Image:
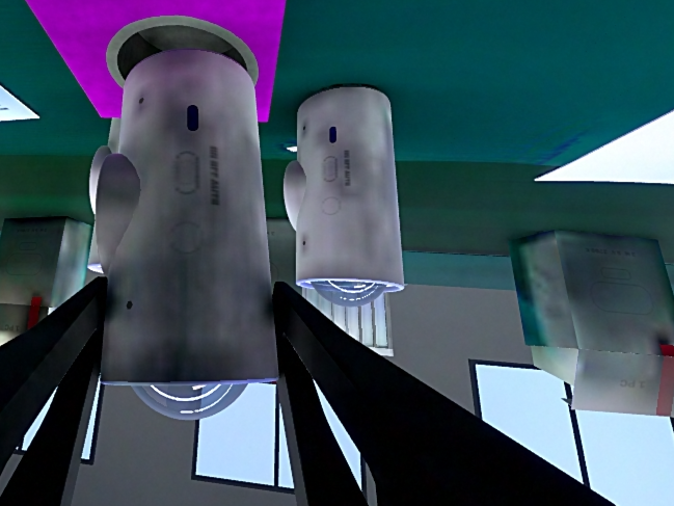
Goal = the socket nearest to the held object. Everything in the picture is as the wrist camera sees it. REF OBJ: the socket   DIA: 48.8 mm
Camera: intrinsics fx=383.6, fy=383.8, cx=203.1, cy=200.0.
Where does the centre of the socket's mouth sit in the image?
(182, 73)
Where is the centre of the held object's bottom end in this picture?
(189, 94)
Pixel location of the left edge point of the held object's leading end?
(124, 90)
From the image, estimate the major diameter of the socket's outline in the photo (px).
131
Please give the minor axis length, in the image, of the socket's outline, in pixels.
81
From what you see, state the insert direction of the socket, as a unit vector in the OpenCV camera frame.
[0.08, -0.95, 0.31]
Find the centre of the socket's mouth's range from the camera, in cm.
15.2 cm
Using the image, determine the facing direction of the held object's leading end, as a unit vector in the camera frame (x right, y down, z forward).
[-0.02, -0.92, 0.39]
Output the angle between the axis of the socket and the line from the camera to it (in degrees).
54
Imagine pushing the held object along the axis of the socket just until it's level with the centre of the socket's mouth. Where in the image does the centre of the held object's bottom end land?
(191, 74)
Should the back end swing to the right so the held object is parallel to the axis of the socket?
no
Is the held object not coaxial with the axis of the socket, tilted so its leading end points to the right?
no
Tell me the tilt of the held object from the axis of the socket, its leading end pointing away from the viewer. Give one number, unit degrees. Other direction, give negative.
6
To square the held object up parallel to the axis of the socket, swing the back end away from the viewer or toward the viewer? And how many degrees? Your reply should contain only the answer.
6° away
